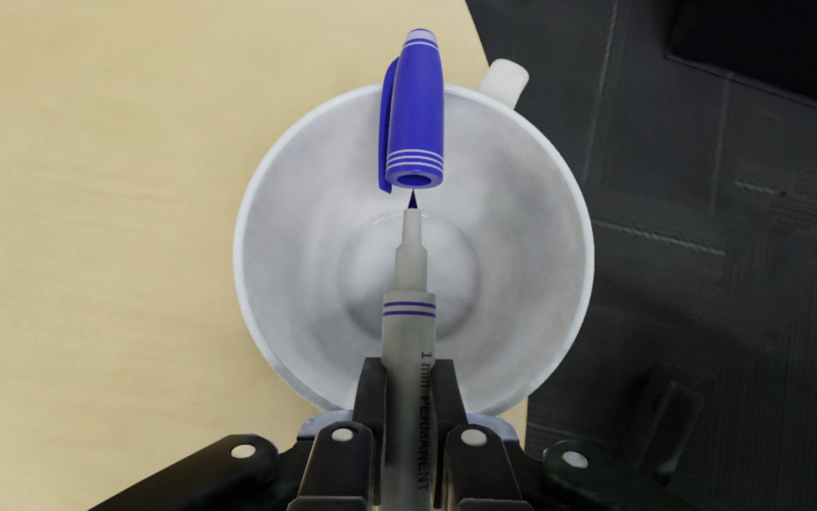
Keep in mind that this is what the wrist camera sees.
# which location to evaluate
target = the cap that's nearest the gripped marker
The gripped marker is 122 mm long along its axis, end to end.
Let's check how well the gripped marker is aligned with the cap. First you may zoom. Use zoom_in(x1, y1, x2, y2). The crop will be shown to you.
zoom_in(360, 120, 500, 260)
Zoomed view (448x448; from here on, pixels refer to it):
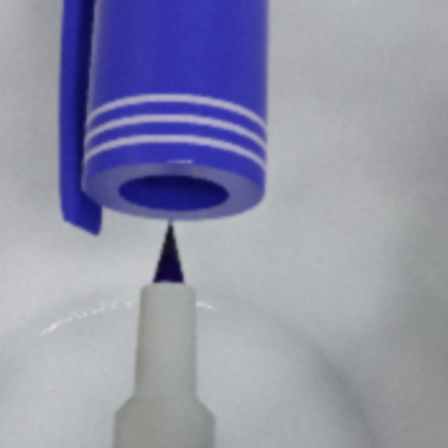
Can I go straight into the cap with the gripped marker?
Not yet. Swing the gripped marker's back end 5° away from the camera, pivoting on its leading end. Move the gripped marker 3.0 mm toward the camera. Then push it straight in.
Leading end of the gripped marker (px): [170, 217]
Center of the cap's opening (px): [173, 193]
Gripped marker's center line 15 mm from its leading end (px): [166, 359]
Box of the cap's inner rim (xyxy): [118, 174, 228, 210]
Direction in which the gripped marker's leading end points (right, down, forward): [0.03, -0.97, 0.25]
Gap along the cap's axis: 1.5 mm
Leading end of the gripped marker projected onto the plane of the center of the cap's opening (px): [171, 202]
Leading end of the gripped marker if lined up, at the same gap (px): [172, 208]
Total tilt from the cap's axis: 5°
